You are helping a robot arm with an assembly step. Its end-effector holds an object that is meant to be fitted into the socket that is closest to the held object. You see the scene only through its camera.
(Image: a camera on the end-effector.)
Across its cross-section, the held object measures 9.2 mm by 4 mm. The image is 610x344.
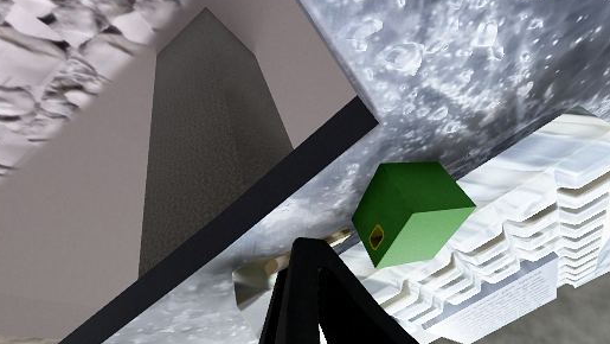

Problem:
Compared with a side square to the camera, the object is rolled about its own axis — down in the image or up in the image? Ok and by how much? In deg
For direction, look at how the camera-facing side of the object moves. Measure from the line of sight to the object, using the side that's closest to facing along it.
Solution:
12.1 degrees up
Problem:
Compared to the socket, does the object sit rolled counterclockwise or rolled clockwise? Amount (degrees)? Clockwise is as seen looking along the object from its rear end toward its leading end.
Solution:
10.4 degrees clockwise
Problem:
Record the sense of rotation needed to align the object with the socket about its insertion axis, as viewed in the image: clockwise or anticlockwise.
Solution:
anticlockwise
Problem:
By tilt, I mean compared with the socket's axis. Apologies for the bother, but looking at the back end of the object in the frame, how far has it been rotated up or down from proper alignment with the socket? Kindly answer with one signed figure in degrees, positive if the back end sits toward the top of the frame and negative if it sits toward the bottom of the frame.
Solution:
-11.1°
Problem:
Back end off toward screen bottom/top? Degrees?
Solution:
Toward screen bottom, 11.1°
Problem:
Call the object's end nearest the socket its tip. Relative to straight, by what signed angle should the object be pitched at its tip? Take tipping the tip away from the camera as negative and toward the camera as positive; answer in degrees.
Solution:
+19.8°
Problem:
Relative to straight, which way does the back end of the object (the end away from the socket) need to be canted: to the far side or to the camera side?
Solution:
Far side
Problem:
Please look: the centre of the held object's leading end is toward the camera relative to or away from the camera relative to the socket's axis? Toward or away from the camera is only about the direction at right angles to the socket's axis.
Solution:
away
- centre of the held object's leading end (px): (344, 234)
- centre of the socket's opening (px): (376, 237)
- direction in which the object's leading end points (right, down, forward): [0.70, -0.07, 0.71]
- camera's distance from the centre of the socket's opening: 16.1 cm
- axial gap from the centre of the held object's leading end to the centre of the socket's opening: 13.6 mm
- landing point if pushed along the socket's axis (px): (368, 231)
